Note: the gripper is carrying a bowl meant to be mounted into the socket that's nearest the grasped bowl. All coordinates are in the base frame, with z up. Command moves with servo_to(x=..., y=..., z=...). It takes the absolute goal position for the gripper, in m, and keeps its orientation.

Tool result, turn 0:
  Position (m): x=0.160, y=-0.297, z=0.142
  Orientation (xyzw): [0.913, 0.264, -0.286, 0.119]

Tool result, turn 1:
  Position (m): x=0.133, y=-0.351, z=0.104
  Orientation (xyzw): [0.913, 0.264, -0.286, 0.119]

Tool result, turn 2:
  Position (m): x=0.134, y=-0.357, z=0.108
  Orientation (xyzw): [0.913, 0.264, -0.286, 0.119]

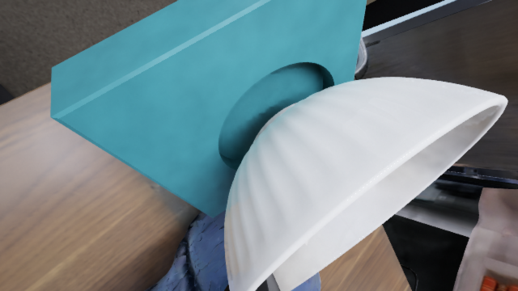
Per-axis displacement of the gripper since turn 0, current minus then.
x=-0.026, y=-0.060, z=-0.034
